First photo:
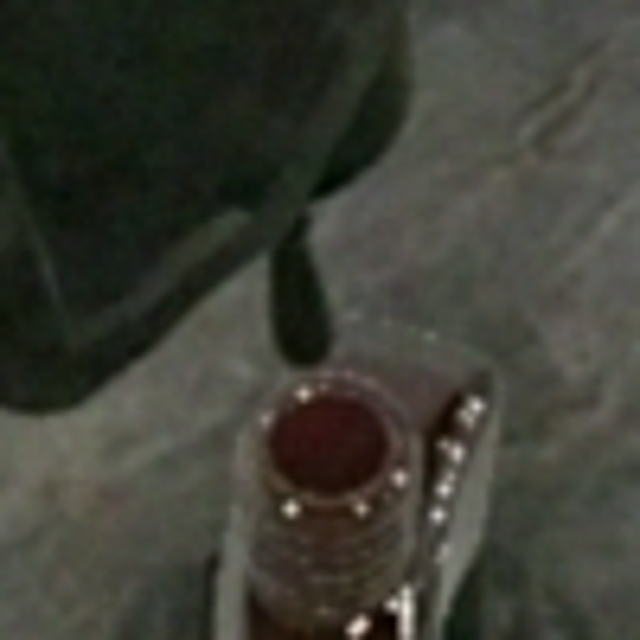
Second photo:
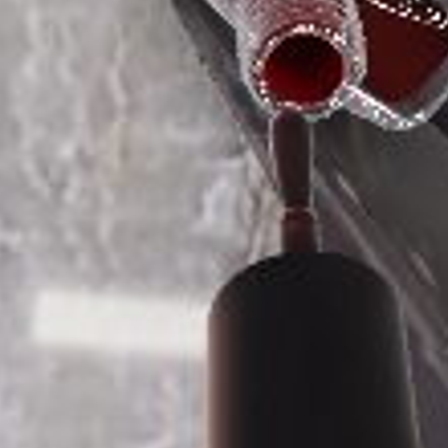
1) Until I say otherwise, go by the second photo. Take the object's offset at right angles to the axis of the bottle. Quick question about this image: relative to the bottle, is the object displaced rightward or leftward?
It's displaced leftward.
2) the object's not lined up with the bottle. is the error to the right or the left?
to the left
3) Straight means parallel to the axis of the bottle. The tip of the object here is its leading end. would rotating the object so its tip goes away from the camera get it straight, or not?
yes
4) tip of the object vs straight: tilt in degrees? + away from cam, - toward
-5.3°
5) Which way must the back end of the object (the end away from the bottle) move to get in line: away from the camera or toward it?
Toward it
